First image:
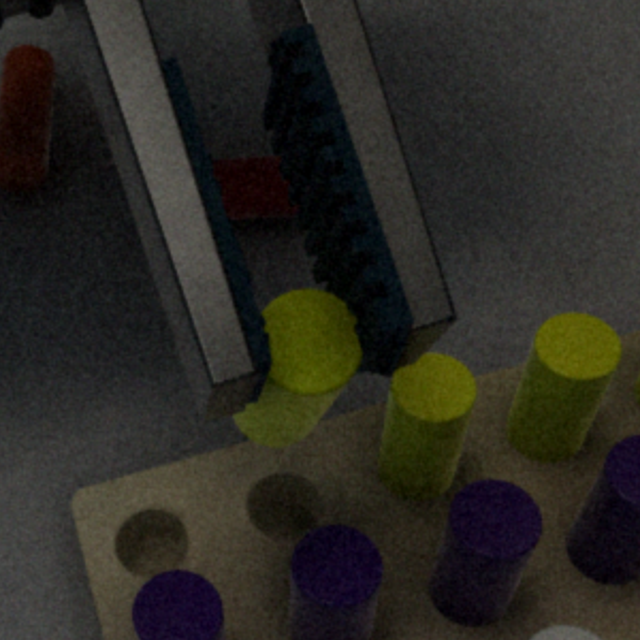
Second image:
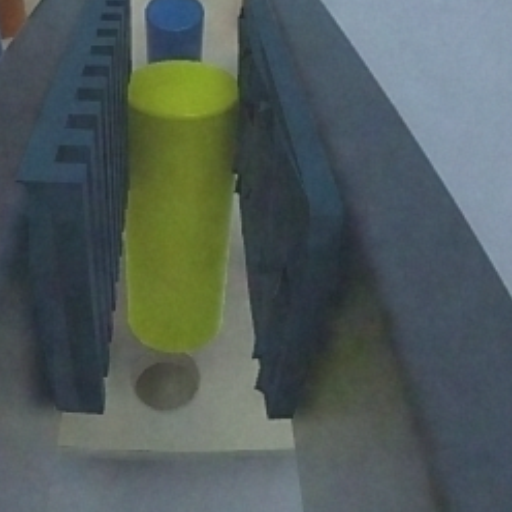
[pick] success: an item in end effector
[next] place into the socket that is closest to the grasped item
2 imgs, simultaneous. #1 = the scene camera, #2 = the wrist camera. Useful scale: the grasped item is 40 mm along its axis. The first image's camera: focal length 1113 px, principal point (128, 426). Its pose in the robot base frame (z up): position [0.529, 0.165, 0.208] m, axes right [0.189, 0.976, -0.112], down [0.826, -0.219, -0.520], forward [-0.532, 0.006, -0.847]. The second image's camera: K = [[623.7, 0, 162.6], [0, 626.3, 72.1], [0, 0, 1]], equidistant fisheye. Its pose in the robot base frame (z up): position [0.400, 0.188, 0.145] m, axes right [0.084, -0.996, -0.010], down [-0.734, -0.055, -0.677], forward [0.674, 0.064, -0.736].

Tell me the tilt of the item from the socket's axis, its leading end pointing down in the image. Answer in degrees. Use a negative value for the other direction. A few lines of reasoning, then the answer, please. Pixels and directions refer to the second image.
Leading end at (175, 318)
30 mm back along its center line: (179, 157)
If it were straight, that would be at (177, 227)
The difference has a component of 78.6 px up in the image
At about 7.15 px/mm, that's 78.6 / 7.15 = 11.0 mm
Its top leans asin(11.0 / 30) = 22° that way, so its leading end points down in the image
Answer: 22

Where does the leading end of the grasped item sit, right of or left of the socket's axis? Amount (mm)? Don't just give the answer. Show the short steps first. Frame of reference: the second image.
Leading end at (175, 318), socket at (165, 377)
Gap along the axis ≈ 36.6 mm
Pushed straight in, it lands at (174, 377)
Its miss has a component of 8.8 px right
Scale that way ≈ 4.88 px/mm
Offset = 8.8 / 4.88 = 1.8 mm
Answer: 1.8 mm right

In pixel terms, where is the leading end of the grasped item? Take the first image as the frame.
(274, 404)

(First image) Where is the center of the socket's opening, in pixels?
(283, 504)

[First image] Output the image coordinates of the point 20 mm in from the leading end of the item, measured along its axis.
(289, 376)

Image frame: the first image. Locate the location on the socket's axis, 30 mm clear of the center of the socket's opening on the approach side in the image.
(285, 422)

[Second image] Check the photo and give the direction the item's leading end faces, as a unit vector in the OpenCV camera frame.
[-0.01, 0.90, 0.44]

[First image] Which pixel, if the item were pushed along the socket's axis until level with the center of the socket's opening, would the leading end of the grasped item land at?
(274, 507)
